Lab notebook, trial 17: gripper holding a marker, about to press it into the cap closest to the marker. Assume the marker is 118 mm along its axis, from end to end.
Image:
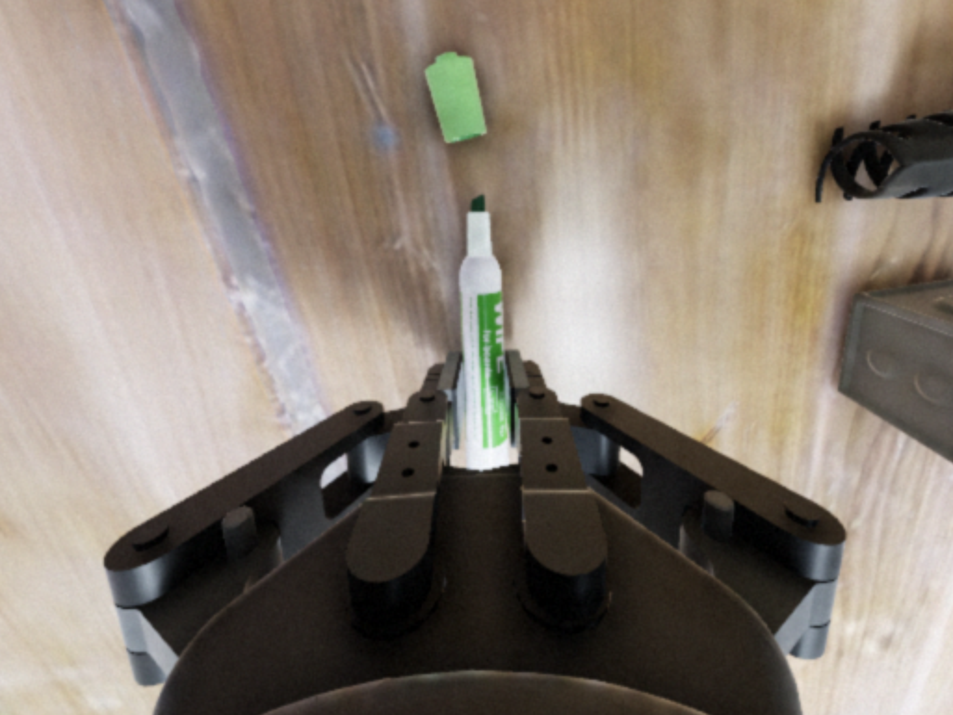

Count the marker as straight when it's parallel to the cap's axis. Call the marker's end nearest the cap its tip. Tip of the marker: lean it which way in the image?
Left
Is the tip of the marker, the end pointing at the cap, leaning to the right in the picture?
Yes
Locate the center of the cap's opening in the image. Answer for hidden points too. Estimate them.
(466, 137)
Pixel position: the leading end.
(479, 194)
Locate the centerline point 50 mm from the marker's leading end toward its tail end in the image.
(484, 323)
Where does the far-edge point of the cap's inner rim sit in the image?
(466, 138)
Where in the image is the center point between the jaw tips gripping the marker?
(484, 379)
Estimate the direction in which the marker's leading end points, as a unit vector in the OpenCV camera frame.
[-0.03, -0.98, -0.20]
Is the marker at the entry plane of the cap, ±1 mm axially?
No
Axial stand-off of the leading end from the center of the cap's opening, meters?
0.0206 m
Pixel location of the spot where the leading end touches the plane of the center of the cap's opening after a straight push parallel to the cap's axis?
(465, 136)
